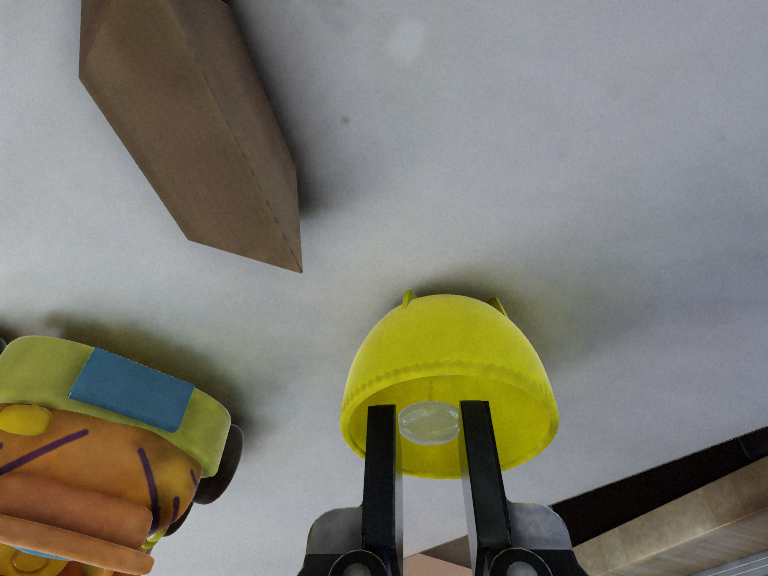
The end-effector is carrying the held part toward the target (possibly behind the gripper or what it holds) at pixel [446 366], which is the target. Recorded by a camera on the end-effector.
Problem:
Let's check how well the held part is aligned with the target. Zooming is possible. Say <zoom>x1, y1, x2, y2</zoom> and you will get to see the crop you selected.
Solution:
<zoom>380, 310, 520, 450</zoom>
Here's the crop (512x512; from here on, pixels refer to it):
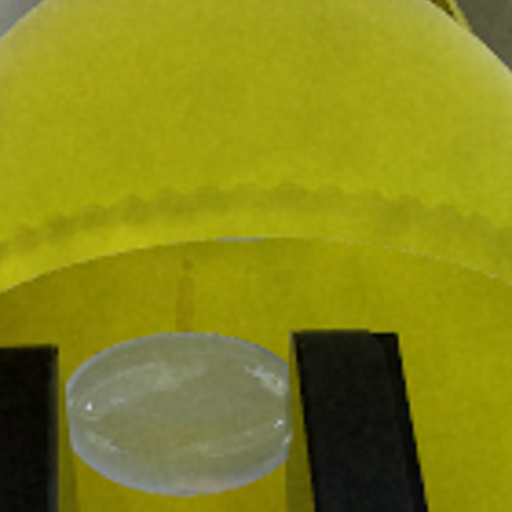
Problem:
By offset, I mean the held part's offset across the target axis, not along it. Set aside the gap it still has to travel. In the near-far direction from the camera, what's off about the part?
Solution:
It's too near the camera.
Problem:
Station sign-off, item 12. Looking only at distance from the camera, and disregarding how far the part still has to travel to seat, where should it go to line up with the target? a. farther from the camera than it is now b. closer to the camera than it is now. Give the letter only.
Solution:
a
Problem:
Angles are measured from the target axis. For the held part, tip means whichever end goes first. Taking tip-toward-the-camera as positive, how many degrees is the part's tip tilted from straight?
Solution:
6 degrees
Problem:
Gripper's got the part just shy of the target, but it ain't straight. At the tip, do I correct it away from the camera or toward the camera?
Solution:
Away
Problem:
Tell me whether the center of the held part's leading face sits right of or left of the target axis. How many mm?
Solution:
Left, 5 mm
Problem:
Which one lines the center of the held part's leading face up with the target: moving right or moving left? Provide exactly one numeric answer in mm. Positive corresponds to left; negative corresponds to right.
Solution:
-5
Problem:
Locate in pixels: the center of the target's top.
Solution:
(242, 205)
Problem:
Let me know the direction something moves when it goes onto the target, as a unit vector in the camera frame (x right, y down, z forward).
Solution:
[0.03, -0.71, 0.71]
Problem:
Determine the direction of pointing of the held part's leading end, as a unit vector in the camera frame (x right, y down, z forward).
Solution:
[0.02, -0.78, 0.63]
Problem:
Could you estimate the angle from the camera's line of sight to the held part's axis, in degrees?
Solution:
65°
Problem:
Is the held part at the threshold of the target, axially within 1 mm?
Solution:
No
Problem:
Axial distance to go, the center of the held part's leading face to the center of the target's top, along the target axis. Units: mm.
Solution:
19 mm
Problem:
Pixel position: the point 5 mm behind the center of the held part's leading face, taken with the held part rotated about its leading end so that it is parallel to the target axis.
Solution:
(186, 439)
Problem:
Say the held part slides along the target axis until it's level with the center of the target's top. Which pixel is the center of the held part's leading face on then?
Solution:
(175, 178)
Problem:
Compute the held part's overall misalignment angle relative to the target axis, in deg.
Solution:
6°
